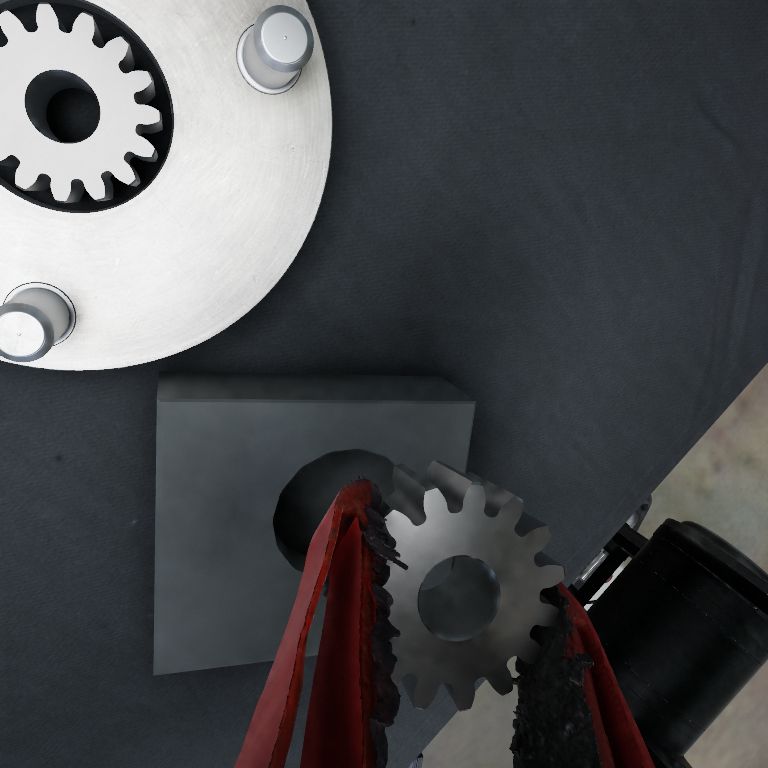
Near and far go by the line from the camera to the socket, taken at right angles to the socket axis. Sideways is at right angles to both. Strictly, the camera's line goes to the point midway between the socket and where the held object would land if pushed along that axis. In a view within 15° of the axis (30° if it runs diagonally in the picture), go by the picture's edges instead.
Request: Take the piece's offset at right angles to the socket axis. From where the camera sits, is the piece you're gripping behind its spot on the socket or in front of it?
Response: In front
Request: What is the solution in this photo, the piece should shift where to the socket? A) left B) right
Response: A
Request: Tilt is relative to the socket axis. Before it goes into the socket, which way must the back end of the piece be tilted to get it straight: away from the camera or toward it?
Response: The back end must be tilted 15° away from the camera.
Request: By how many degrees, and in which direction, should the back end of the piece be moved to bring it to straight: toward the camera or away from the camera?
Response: 15°, away from the camera
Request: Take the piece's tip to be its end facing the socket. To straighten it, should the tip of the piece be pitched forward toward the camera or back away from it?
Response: The tip should be pitched forward toward the camera.
